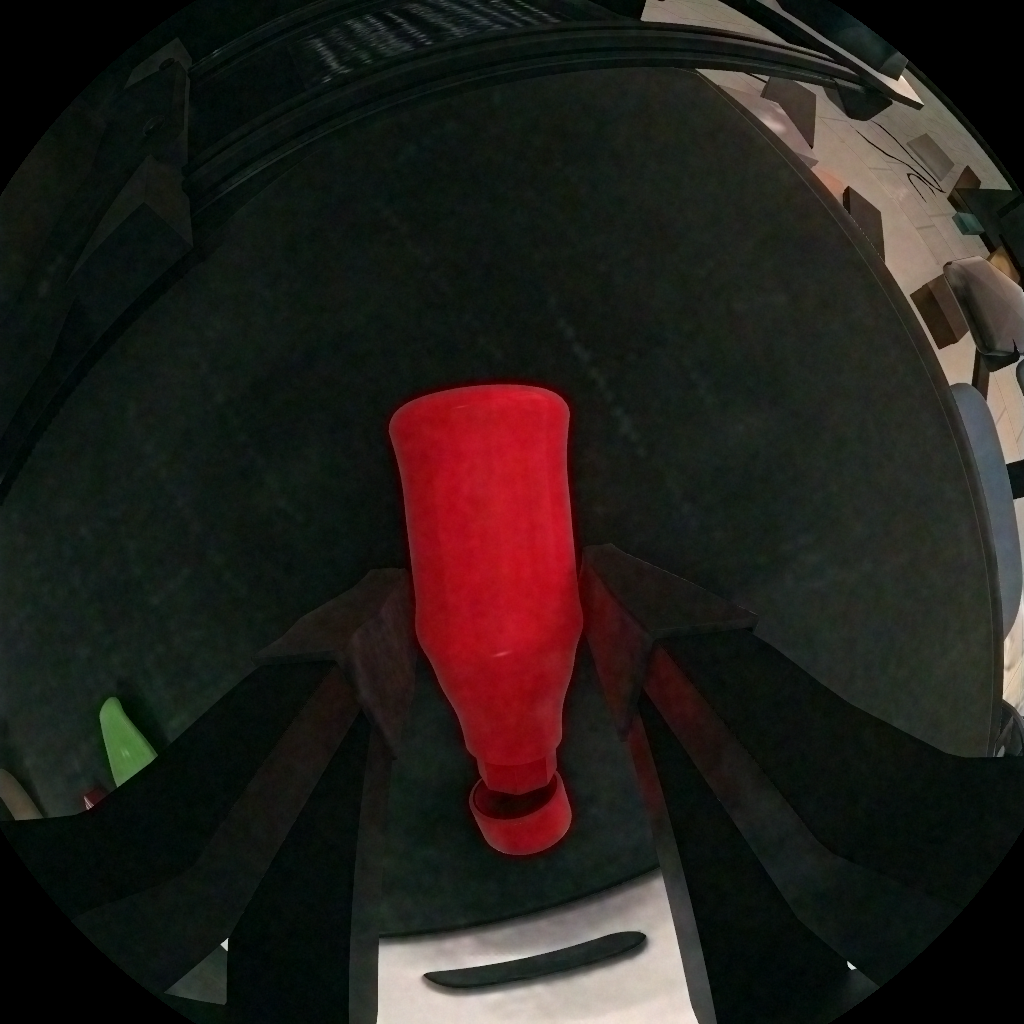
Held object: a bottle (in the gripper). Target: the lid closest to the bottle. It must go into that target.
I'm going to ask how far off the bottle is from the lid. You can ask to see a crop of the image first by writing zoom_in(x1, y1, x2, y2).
zoom_in(290, 510, 680, 900)
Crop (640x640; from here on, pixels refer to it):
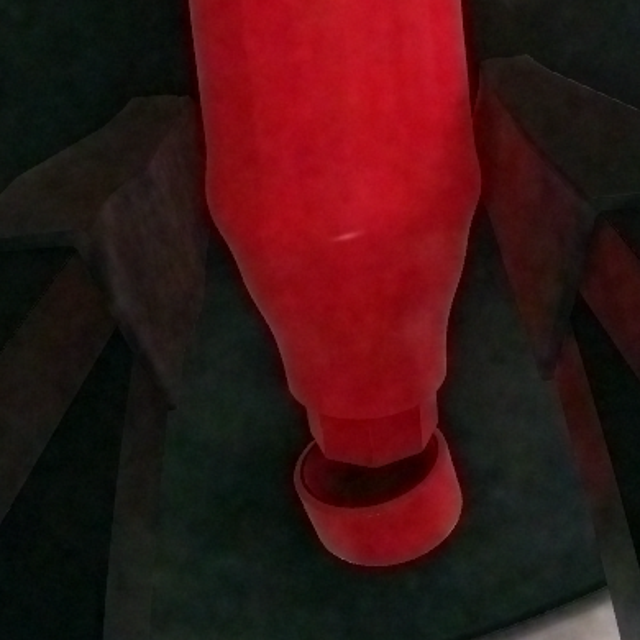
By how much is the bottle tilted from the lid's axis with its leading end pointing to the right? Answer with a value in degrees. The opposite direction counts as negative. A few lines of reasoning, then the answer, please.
Leading end at (374, 427)
50 mm back along its center line: (328, 31)
If it were straight, that would be at (254, 45)
The difference has a component of 74.2 px to the right
At about 9.67 px/mm, that's 74.2 / 9.67 = 7.7 mm
Its back end leans asin(7.7 / 50) = 9° that way, so its leading end points to the left
Answer: -9
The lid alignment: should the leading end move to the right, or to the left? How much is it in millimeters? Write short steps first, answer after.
Leading end at (374, 427), lid at (368, 458)
Gap along the axis ≈ 5.2 mm
Pushed straight in, it lands at (384, 456)
Its miss has a component of 15.7 px to the right
Scale that way ≈ 7.79 px/mm
Offset = 15.7 / 7.79 = 2.0 mm
Answer: 2.0 mm left
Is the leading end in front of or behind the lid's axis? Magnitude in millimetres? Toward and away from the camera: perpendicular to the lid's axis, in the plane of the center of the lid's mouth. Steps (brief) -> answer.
Leading end at (374, 427), lid at (368, 458)
Gap along the axis ≈ 5.2 mm
Pushed straight in, it lands at (384, 456)
Its miss has a component of 2.6 px toward the viewer
Scale that way ≈ 4.81 px/mm
Offset = 2.6 / 4.81 = 0.5 mm
Answer: 0.5 mm in front
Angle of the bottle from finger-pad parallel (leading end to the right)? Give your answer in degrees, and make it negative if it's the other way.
-1
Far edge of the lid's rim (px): (355, 421)
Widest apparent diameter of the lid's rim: 134 px
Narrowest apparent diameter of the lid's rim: 83 px
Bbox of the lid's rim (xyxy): [304, 417, 434, 505]
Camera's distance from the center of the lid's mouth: 9.4 cm
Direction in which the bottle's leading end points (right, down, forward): [0.10, 0.99, 0.06]
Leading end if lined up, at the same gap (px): (357, 430)
